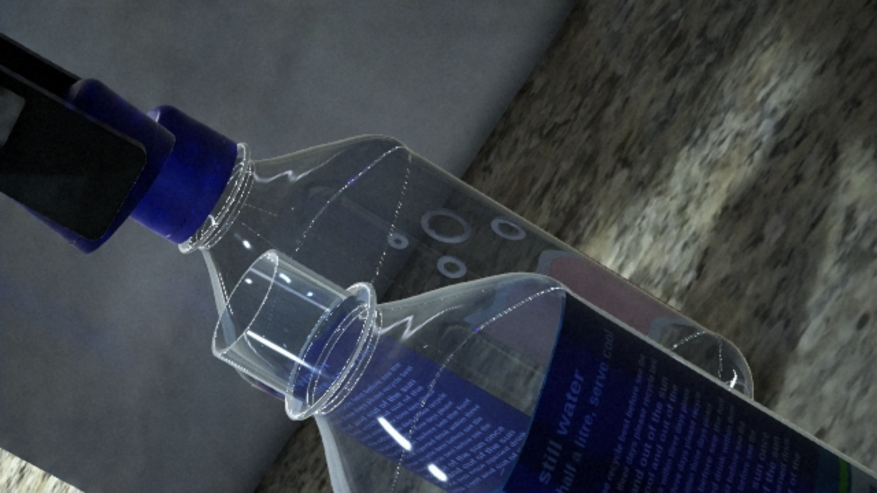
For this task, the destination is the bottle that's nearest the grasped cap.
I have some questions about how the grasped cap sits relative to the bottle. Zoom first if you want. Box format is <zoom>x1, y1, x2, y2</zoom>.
<zoom>10, 40, 360, 390</zoom>
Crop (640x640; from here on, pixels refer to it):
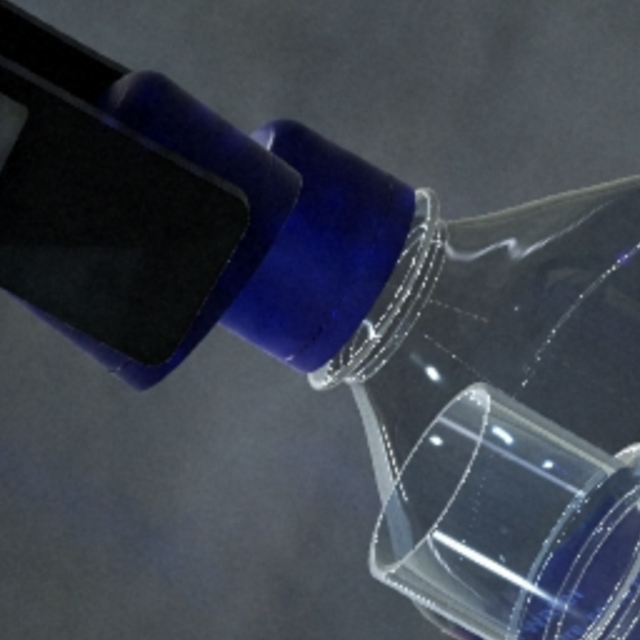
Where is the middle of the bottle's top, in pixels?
[430, 480]
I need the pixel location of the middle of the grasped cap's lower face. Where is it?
[219, 283]
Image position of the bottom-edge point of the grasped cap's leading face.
[137, 392]
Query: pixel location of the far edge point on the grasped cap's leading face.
[198, 273]
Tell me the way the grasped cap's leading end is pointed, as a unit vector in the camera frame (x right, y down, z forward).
[0.77, 0.59, 0.26]
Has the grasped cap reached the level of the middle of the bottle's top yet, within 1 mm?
no
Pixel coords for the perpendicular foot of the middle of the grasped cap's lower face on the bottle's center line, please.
[200, 349]
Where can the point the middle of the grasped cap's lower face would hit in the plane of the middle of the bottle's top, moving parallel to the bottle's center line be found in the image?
[446, 413]
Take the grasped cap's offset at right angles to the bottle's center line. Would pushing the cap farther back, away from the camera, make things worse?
Yes
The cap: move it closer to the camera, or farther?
Closer
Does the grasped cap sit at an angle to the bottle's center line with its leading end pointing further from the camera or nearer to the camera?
nearer
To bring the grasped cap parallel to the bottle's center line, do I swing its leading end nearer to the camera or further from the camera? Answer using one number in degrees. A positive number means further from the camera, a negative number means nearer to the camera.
3
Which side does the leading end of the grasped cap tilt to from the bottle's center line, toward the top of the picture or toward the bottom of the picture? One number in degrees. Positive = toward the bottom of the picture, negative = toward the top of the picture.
7
